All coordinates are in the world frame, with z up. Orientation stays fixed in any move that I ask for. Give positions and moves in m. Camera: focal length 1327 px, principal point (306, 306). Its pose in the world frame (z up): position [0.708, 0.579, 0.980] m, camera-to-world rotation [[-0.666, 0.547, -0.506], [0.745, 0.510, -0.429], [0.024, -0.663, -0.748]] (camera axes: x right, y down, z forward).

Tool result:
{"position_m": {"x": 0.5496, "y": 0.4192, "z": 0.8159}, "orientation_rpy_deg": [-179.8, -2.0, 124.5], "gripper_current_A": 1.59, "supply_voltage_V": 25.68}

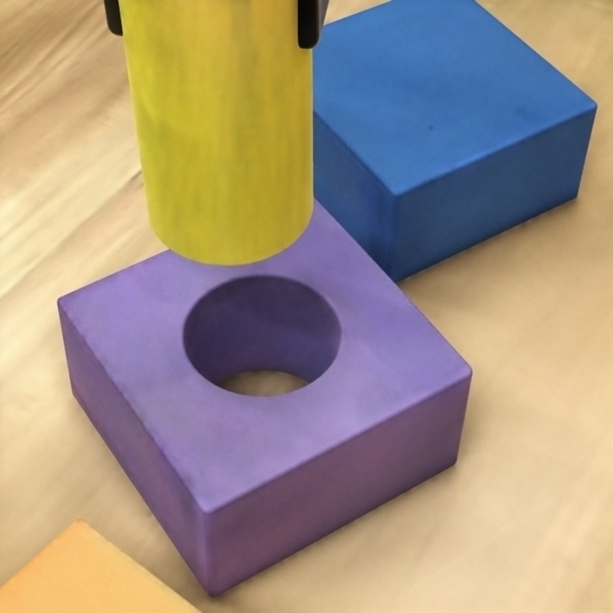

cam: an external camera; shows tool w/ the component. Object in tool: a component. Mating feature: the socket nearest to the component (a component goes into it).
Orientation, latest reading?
[-179.8, -2.0, 124.5]

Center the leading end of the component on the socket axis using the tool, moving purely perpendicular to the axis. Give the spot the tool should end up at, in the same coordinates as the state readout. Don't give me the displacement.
{"x": 0.5509, "y": 0.4304, "z": 0.8159}
